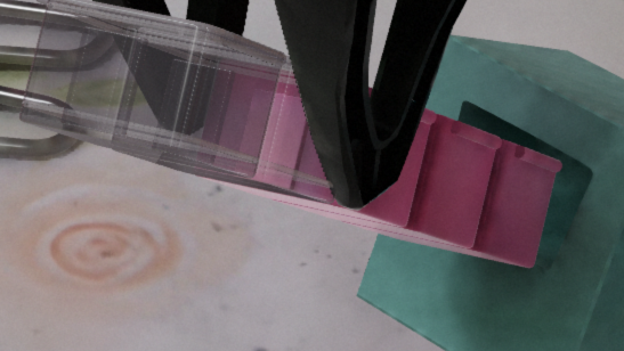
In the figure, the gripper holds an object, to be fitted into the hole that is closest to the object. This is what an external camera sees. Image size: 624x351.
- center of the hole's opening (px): (509, 185)
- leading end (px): (478, 200)
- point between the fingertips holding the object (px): (280, 152)
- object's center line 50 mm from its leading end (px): (368, 161)
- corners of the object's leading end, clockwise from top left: (422, 132), (562, 161), (536, 270), (396, 239)
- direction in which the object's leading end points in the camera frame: [0.43, 0.16, 0.89]
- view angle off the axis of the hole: 40 deg
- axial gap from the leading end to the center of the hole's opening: 11.6 mm
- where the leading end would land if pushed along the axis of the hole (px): (515, 203)
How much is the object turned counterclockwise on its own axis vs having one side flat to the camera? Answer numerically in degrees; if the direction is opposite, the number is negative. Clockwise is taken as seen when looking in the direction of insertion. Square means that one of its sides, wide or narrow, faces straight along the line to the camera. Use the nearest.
7
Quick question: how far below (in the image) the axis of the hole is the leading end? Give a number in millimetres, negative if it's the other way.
3.5
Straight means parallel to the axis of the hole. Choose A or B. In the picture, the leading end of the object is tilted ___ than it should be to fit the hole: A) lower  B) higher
A
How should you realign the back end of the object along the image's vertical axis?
Tilt it down
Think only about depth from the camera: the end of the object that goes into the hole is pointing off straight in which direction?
Away from the camera
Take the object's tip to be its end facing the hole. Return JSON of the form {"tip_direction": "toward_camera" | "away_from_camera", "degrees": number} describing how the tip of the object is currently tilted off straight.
{"tip_direction": "away_from_camera", "degrees": 15}
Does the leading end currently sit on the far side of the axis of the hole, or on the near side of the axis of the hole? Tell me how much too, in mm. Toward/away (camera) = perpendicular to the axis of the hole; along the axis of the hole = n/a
near side, 1.9 mm
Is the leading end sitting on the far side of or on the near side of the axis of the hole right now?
near side
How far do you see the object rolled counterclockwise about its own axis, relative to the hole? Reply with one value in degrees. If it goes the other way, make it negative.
14
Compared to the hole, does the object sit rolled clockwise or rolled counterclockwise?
counterclockwise
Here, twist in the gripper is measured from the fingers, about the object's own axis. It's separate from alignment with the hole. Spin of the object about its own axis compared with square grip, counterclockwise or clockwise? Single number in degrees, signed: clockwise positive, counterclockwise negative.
-9
